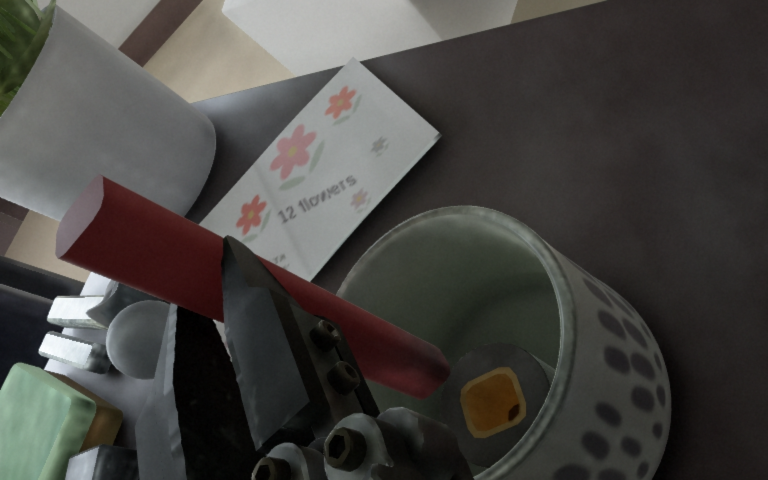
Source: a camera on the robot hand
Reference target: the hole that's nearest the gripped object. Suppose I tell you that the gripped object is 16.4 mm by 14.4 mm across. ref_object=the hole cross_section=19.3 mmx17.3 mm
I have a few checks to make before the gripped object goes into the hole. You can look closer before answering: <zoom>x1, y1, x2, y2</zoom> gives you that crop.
<zoom>270, 180, 570, 480</zoom>
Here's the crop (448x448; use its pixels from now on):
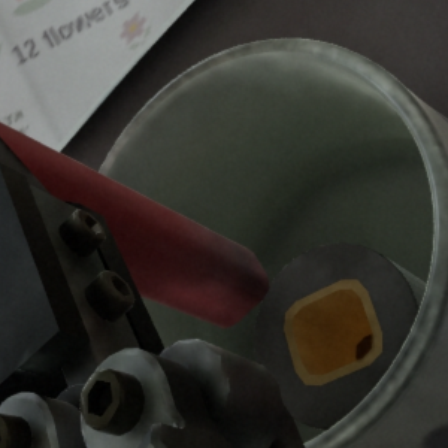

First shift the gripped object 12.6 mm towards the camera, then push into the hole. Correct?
Not yet. Roll the gripped object 16° clockwise, as seen from its back end. Then make that move, and push it straight in.

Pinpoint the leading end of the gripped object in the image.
(234, 287)

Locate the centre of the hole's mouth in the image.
(331, 331)

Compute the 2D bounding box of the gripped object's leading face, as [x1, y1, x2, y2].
[202, 249, 269, 327]

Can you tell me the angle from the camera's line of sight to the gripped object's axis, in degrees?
38°

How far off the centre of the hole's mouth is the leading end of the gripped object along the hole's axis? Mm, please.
24.6 mm

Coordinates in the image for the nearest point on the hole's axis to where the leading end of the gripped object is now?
(278, 306)

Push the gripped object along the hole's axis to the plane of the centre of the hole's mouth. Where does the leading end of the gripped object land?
(289, 312)
